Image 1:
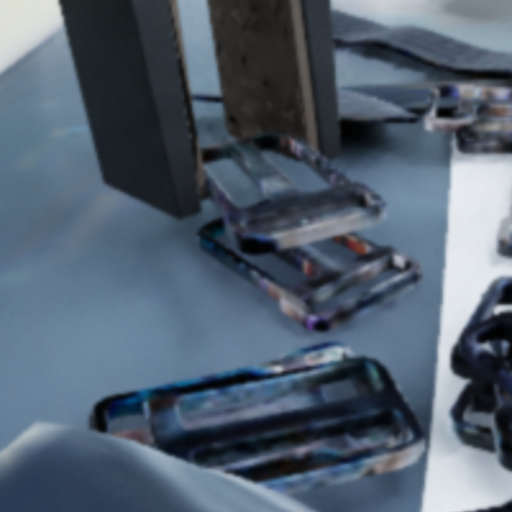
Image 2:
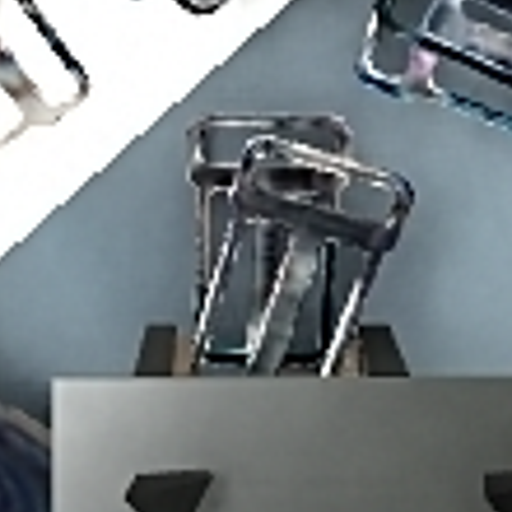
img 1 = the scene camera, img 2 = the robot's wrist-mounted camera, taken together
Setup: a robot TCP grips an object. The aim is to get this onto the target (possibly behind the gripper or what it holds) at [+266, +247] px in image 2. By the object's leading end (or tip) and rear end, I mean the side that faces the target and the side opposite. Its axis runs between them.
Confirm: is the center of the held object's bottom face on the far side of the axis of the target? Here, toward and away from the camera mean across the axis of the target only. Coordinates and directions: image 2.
Yes
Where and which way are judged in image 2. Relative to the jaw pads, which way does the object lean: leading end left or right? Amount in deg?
Unclear from this view: somewhere between 38° left and 21° right. A closer look or another angle would help.
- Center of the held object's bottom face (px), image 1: [274, 191]
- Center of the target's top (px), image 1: [300, 248]
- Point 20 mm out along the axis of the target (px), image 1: [292, 130]
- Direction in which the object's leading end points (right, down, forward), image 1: [0.12, 0.94, 0.32]
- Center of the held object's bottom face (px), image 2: [290, 285]
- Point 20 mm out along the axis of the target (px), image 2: [272, 295]
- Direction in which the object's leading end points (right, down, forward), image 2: [-0.02, -0.36, 0.93]
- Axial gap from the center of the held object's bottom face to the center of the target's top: 10.4 mm
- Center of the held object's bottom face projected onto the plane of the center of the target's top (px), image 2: [286, 261]
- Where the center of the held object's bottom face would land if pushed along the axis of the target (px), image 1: [279, 250]
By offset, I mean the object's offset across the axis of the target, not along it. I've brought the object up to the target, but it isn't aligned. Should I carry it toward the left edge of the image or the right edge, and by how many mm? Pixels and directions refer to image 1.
The right edge, 3.4 mm
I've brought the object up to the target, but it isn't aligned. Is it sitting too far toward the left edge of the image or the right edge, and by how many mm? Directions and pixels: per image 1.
The left edge, 3.4 mm
